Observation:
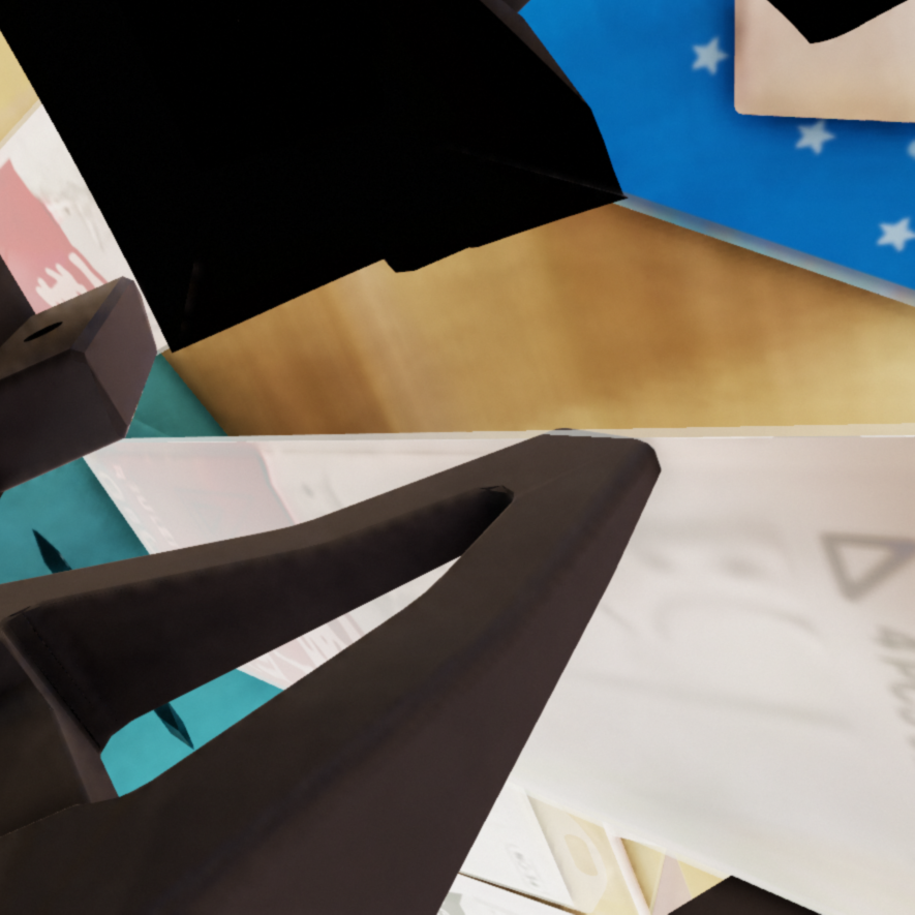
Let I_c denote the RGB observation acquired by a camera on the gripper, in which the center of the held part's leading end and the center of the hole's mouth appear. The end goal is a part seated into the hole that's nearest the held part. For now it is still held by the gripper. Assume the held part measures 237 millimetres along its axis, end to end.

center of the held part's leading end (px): (151,557)
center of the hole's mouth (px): (116,645)
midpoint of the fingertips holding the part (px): (719,695)
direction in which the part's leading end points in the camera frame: [-0.62, 0.06, 0.78]
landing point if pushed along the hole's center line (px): (150,556)
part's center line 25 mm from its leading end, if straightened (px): (178,576)
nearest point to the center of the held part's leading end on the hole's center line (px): (118,647)

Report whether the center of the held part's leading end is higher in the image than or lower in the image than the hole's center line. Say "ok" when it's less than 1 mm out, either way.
higher

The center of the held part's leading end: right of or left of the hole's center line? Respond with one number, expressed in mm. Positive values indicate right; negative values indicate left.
9.7

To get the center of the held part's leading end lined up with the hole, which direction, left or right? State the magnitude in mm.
9.7 mm left

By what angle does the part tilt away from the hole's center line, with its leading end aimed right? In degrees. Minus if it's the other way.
-7

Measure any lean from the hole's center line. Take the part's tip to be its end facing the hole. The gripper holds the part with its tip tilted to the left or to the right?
The tip is tilted to the left.

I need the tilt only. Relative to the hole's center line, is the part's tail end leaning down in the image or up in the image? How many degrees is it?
5° up

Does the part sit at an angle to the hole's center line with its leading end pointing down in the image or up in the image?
down
